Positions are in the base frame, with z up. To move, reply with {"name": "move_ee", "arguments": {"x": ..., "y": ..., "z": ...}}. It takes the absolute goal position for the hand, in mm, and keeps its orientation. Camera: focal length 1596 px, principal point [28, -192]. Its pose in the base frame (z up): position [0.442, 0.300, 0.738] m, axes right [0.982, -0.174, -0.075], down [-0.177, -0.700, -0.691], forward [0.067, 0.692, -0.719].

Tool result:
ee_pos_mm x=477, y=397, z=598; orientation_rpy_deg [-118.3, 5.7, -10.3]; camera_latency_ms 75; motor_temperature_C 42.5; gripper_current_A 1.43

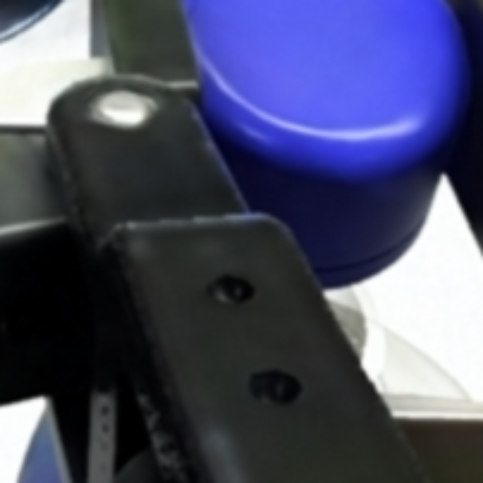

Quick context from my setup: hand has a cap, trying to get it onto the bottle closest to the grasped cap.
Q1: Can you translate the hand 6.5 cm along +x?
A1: {"name": "move_ee", "arguments": {"x": 542, "y": 397, "z": 598}}
